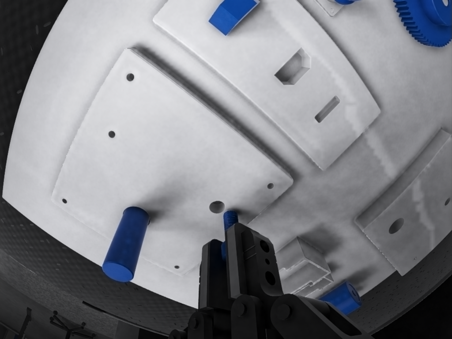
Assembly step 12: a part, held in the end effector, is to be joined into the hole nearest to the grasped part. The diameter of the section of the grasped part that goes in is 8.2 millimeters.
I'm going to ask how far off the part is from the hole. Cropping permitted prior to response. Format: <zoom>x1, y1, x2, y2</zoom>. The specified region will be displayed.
<zoom>160, 170, 260, 270</zoom>
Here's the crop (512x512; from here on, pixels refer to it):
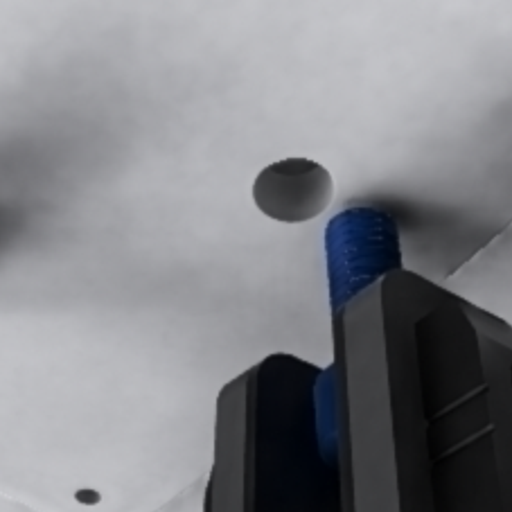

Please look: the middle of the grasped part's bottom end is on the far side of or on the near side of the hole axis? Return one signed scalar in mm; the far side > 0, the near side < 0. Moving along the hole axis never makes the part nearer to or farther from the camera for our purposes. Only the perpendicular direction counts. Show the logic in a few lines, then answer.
Leading end at (360, 228), hole at (294, 191)
Gap along the axis ≈ 1.5 mm
Pushed straight in, it lands at (359, 219)
Its miss has a component of 34.4 px to the far side
Scale that way ≈ 6.93 px/mm
Offset = 34.4 / 6.93 = 5.0 mm
Answer: 5.0

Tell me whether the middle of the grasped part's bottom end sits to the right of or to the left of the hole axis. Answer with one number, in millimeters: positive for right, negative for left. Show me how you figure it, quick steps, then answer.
Leading end at (360, 228), hole at (294, 191)
Gap along the axis ≈ 1.5 mm
Pushed straight in, it lands at (359, 219)
Its miss has a component of 62.3 px right
Scale that way ≈ 8.93 px/mm
Offset = 62.3 / 8.93 = 7.0 mm
Answer: 7.0

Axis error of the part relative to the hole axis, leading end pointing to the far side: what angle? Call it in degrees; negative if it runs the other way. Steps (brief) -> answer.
If it were straight, the part would be seen about 40° from end-on
It's seen about 51° from end-on
Its tail end leans 51 - 40 = 11° to the far side, so its leading end points to the near side
Answer: -11
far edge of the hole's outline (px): (297, 222)
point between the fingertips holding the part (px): (379, 416)
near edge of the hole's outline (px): (290, 159)
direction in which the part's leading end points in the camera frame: [-0.07, -0.64, 0.77]
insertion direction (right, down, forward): [-0.07, -0.48, 0.88]
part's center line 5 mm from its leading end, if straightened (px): (364, 257)
